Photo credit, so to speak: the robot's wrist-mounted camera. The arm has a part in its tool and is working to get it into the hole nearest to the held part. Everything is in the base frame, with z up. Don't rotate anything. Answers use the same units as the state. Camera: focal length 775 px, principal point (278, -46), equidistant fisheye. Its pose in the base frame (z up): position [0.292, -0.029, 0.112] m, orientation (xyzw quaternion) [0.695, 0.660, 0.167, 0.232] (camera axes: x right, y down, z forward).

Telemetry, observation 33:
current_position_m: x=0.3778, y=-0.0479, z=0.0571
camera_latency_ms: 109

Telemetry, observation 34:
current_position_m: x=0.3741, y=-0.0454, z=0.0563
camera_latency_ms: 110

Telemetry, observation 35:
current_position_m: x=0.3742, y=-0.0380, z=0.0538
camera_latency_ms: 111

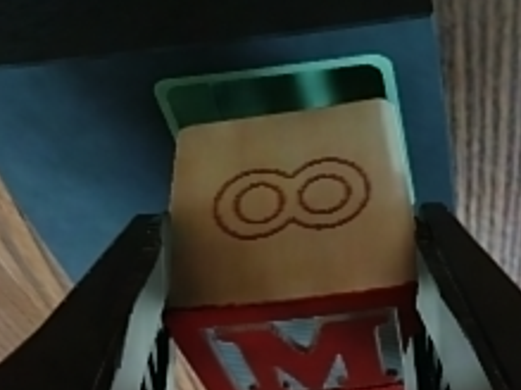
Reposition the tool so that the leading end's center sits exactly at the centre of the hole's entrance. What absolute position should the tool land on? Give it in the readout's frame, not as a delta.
x=0.3756, y=-0.0399, z=0.0467
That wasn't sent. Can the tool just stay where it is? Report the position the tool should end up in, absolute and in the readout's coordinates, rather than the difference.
x=0.3742, y=-0.0380, z=0.0538
